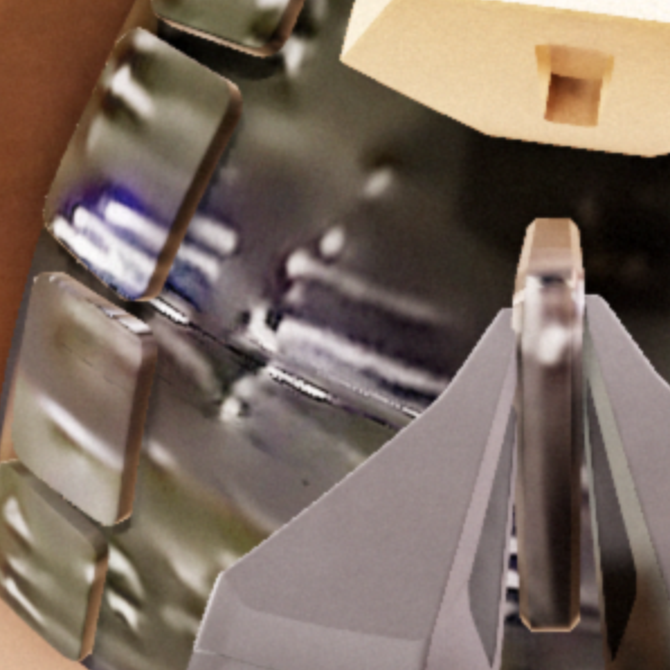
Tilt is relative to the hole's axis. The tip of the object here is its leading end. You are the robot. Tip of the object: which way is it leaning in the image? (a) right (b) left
b
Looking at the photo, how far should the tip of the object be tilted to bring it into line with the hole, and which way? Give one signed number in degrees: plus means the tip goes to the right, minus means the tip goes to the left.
8°
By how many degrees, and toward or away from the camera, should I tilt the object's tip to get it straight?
14 degrees, away from the camera.
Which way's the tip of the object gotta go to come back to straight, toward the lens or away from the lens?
Away
